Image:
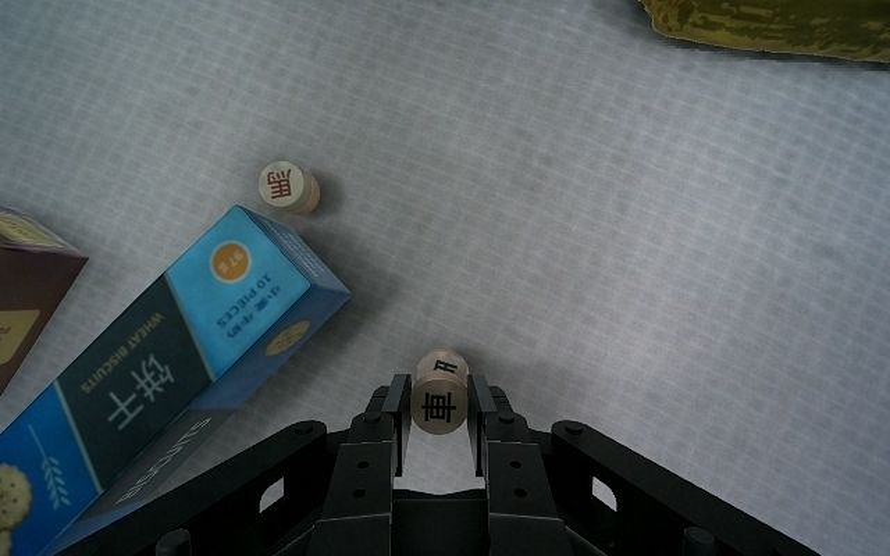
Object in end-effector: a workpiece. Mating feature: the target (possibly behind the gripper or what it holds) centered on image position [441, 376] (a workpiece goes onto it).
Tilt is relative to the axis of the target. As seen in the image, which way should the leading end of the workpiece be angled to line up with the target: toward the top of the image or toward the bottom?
bottom
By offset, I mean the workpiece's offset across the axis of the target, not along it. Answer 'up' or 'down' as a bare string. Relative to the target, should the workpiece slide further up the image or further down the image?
up
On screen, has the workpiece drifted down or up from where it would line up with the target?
Down
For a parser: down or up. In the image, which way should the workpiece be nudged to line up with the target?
up
